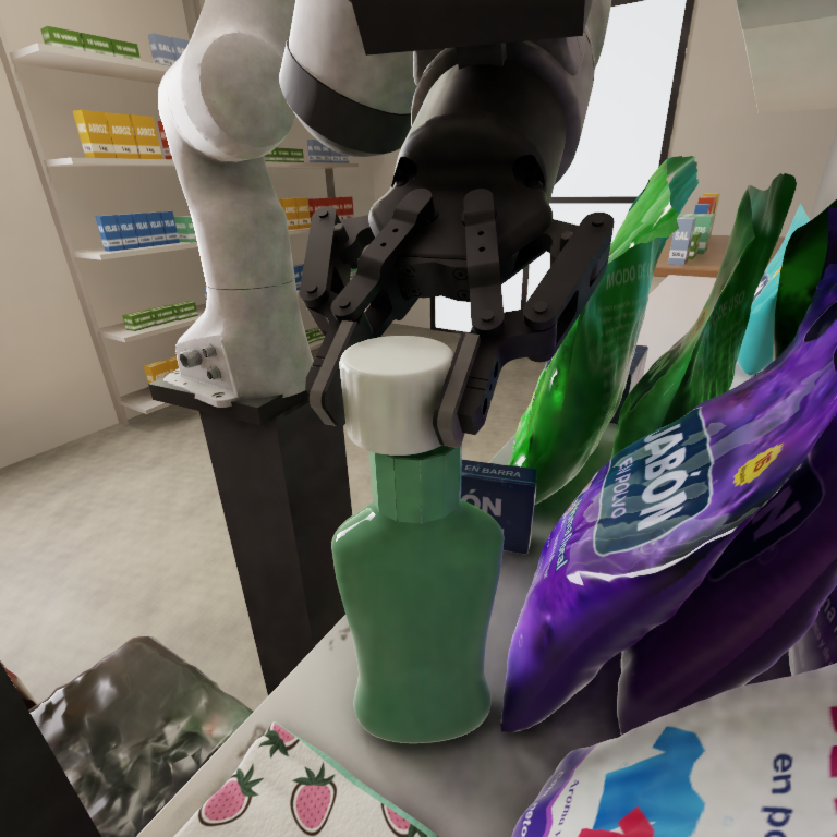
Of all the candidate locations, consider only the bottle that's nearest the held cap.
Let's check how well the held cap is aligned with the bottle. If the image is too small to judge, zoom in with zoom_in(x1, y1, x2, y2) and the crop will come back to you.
zoom_in(260, 270, 500, 510)
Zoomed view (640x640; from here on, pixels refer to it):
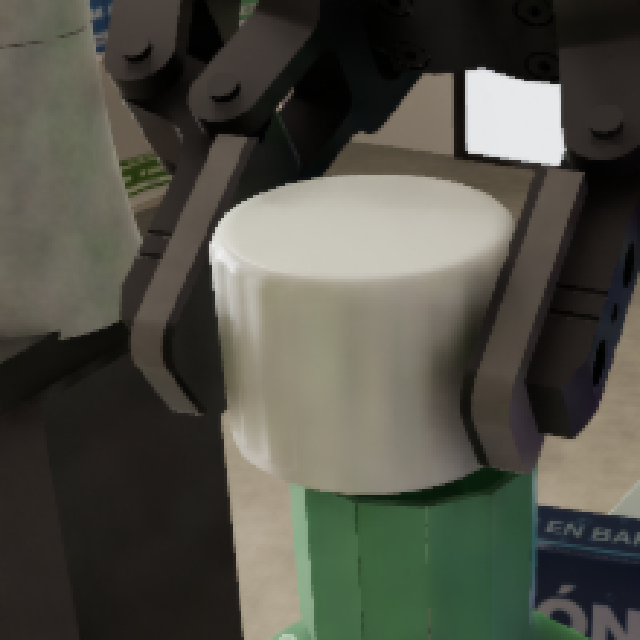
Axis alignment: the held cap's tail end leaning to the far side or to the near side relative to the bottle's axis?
Near side
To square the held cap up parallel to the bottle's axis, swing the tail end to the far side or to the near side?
Far side
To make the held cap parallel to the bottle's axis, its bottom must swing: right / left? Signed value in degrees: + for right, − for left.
-0.5
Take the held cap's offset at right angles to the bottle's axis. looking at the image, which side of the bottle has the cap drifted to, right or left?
left
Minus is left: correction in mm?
5.6 mm
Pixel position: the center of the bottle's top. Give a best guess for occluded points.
(413, 443)
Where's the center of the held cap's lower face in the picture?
(375, 419)
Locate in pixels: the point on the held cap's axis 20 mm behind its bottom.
(368, 298)
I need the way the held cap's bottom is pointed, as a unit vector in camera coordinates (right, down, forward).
[0.03, 0.87, 0.49]
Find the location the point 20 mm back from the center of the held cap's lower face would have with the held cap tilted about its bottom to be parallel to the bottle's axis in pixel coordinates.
(369, 294)
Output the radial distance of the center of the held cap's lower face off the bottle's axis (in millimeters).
6.1
